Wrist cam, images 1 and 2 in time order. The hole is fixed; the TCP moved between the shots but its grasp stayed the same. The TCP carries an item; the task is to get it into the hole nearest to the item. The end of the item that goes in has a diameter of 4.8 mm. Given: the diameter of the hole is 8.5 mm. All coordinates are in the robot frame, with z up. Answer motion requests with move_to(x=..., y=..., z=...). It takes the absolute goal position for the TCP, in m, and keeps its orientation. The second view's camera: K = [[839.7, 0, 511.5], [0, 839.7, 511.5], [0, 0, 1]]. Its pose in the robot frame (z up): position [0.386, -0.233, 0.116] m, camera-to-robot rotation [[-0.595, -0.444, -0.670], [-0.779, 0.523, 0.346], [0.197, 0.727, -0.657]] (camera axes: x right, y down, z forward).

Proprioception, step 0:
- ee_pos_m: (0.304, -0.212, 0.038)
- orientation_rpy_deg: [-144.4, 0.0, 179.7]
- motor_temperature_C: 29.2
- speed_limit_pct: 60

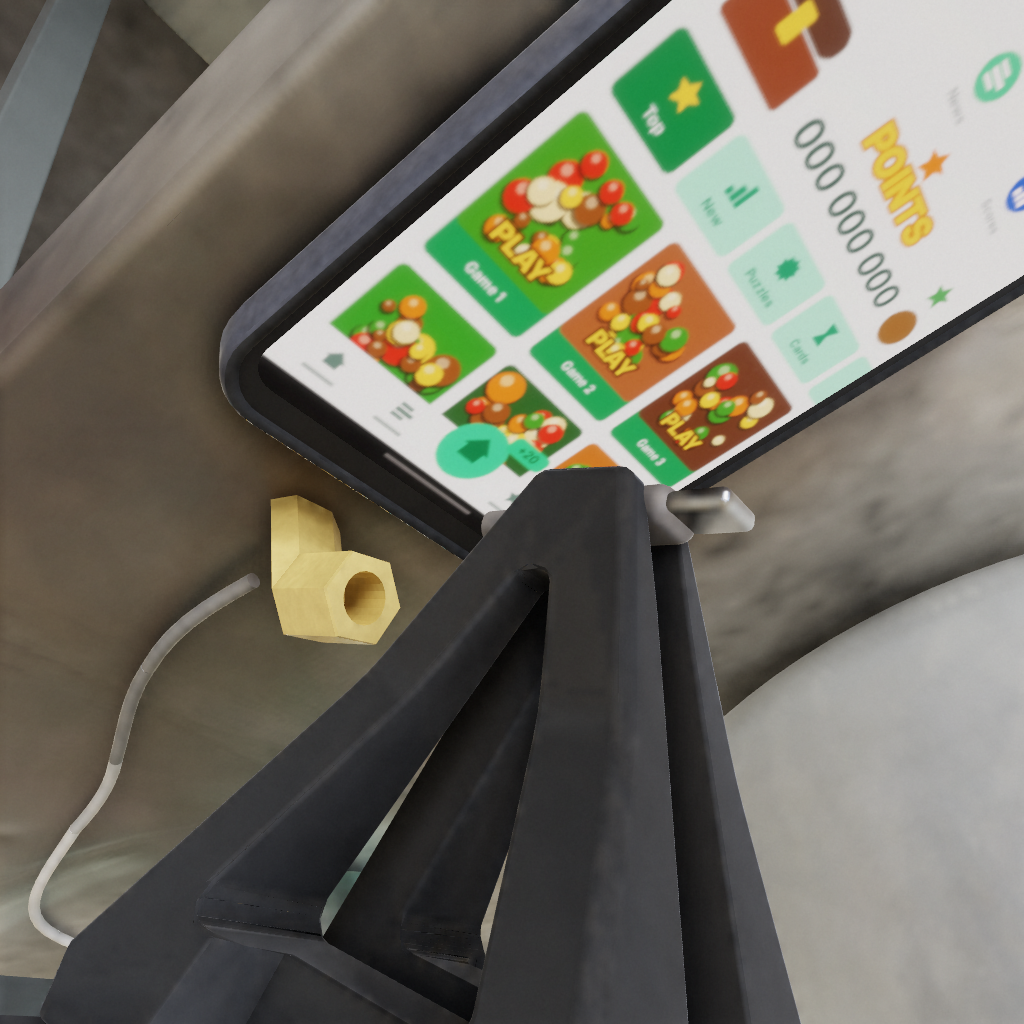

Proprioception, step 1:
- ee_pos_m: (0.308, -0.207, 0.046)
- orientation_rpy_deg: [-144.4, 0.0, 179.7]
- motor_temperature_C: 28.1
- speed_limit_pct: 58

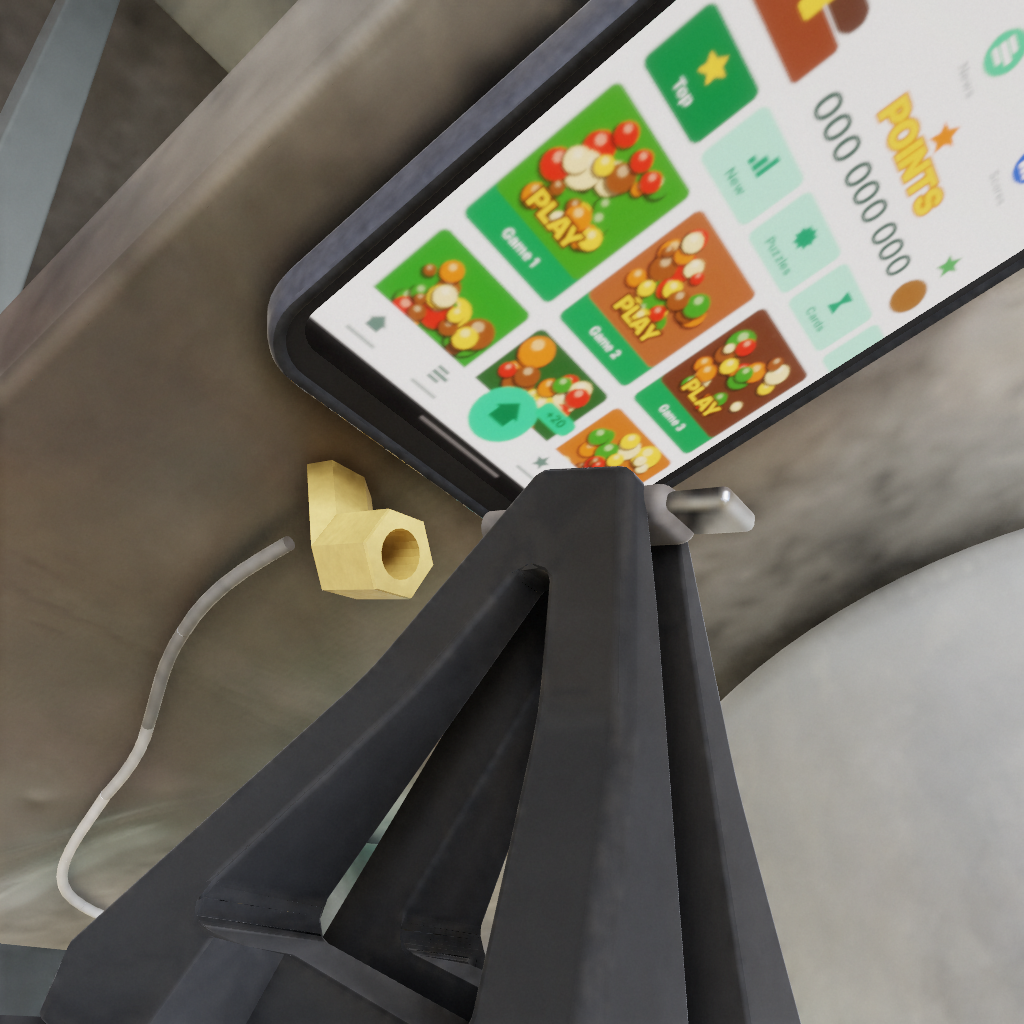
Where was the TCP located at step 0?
(0.304, -0.212, 0.038)

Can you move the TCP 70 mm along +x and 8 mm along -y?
move_to(x=0.378, y=-0.215, z=0.046)
